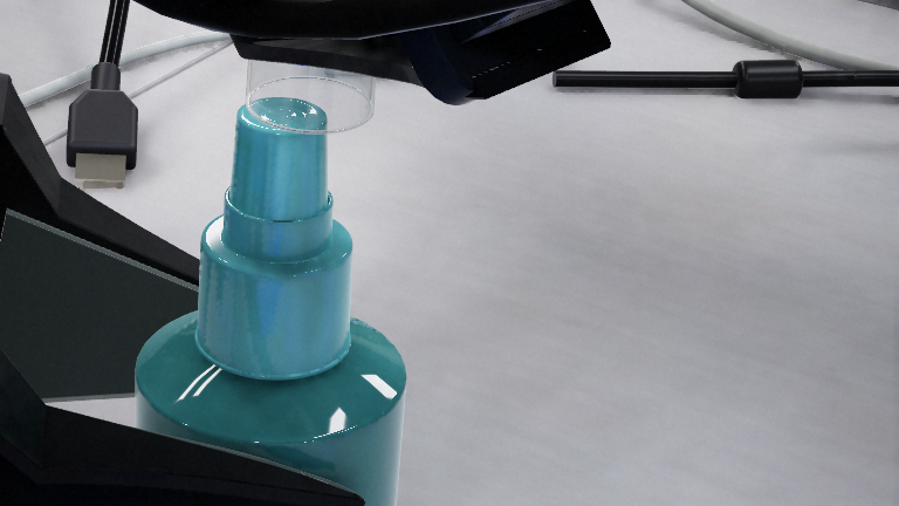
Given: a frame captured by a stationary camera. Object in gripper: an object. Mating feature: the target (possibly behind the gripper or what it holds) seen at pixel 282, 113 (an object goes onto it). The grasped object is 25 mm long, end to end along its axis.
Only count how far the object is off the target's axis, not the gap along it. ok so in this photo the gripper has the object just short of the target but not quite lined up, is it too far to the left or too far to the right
too far to the right
